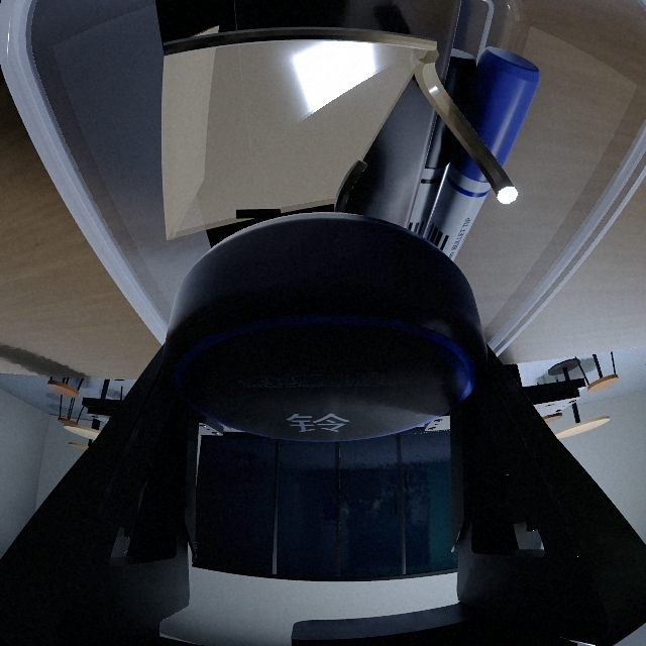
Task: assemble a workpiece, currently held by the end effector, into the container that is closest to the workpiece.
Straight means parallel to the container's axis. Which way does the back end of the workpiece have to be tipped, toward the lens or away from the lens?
Away from the lens

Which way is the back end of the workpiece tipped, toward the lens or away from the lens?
Toward the lens

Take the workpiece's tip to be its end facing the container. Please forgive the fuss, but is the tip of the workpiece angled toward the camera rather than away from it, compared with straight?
No

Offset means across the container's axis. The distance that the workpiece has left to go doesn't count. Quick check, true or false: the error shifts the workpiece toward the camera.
True

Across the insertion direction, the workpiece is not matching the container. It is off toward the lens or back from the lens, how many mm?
Toward the lens, 1.6 mm.

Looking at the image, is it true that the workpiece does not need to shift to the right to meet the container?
No
